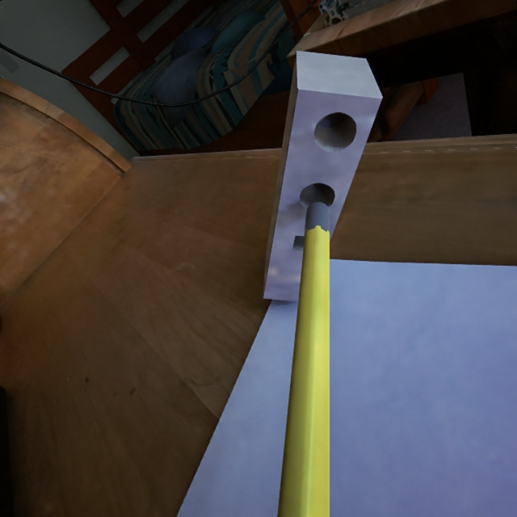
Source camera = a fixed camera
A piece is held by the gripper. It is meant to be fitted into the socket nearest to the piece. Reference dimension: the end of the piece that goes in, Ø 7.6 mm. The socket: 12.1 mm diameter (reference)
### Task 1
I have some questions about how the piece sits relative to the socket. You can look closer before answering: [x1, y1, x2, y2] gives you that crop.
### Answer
[240, 150, 380, 290]
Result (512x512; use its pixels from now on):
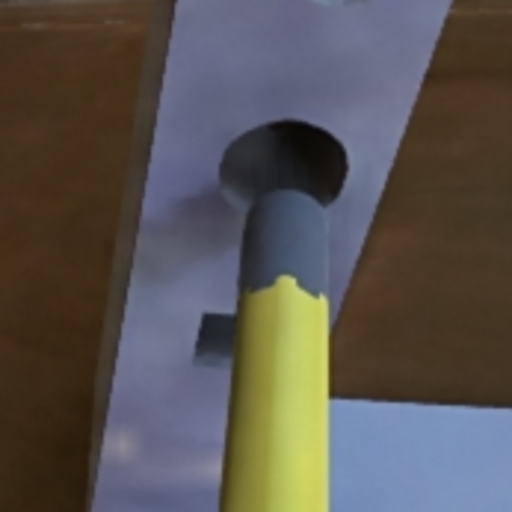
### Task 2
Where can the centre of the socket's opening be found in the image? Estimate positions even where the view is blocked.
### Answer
[282, 173]
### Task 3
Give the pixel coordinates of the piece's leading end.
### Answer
[285, 221]
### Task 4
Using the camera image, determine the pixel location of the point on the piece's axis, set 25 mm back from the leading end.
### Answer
[277, 401]
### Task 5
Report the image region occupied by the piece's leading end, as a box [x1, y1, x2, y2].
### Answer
[245, 186, 327, 255]
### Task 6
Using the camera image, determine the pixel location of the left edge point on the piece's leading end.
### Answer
[245, 224]
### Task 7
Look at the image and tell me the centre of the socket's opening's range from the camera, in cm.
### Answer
11.4 cm
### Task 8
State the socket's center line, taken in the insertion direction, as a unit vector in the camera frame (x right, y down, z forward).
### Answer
[0.07, -0.76, 0.65]
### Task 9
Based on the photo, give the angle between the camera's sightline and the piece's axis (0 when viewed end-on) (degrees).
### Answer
31°
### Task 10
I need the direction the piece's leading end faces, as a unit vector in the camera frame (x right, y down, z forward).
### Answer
[0.17, -0.64, 0.75]
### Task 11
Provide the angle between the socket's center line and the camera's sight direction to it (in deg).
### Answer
39°
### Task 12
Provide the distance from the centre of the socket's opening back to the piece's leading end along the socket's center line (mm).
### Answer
7 mm
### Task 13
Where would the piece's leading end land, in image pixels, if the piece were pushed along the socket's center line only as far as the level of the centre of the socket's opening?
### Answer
[281, 168]
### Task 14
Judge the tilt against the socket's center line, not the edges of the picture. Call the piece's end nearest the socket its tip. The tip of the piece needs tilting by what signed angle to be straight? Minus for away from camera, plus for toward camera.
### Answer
+10°
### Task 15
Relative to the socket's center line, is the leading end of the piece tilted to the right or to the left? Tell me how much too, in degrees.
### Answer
right, 4°
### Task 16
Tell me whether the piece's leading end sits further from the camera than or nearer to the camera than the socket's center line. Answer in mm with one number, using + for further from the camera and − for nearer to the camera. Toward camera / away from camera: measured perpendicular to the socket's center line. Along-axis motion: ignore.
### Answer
-1
